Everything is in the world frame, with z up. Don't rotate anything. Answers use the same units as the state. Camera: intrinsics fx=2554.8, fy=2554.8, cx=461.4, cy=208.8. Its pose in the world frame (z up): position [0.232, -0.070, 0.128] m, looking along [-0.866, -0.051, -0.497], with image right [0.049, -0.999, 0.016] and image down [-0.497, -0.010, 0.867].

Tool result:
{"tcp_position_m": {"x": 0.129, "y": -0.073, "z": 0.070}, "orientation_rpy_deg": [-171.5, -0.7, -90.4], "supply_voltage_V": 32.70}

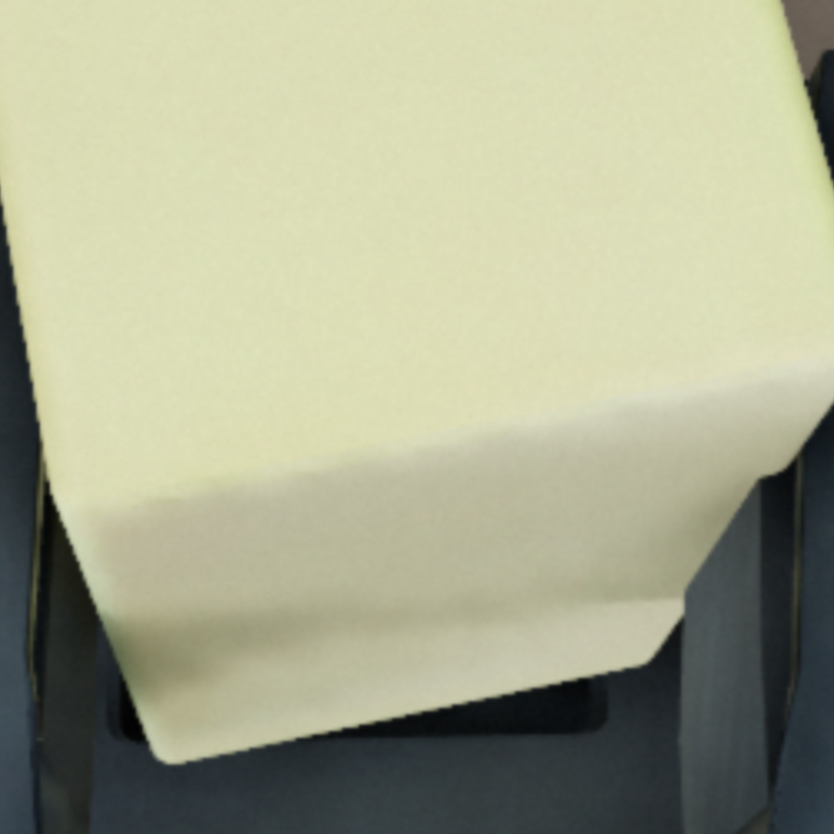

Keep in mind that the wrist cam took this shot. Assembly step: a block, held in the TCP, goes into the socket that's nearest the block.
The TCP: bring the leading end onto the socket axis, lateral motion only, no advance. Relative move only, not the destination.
{"x": 0.000, "y": 0.000, "z": 0.000}
